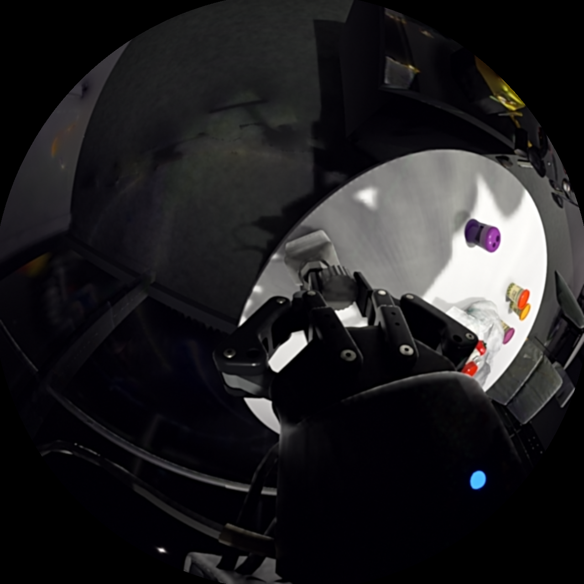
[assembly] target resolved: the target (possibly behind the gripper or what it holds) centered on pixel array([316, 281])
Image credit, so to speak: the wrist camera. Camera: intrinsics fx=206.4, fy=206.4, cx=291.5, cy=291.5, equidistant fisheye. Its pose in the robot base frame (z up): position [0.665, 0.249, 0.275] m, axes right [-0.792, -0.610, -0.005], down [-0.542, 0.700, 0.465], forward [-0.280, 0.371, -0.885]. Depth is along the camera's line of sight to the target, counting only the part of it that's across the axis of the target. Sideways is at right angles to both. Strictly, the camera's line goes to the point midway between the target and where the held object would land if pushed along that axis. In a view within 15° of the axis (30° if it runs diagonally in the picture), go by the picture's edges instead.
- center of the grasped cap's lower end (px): (334, 283)
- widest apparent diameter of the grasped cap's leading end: 39 px
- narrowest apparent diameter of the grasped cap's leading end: 35 px
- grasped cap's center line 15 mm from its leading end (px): (337, 291)
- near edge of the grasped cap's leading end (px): (329, 265)
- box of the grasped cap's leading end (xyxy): [314, 264, 353, 300]
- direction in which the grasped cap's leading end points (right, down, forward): [0.01, -0.47, 0.88]
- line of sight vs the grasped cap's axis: 28.0 degrees
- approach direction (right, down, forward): [0.01, -0.46, 0.89]
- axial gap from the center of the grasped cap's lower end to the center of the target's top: 9 mm
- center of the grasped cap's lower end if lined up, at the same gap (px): (318, 286)
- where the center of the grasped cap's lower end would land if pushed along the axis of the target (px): (332, 278)

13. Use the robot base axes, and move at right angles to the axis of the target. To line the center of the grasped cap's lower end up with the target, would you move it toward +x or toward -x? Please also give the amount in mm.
+x, 9 mm

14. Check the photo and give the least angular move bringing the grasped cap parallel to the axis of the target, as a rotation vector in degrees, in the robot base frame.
[1, 0, 0]

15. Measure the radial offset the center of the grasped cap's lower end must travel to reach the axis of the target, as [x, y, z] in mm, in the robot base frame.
[9.2, 10.6, 0.0]

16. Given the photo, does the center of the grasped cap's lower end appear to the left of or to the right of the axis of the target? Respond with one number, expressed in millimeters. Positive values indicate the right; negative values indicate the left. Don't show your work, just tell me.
14

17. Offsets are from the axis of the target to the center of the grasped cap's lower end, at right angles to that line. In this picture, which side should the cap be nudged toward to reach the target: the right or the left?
It should be nudged toward the left.

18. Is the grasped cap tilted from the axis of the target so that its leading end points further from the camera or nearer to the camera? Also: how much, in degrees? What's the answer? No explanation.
nearer, 0.5 degrees

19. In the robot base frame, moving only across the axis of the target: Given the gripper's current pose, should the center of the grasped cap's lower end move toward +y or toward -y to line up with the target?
+y
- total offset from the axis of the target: 14 mm
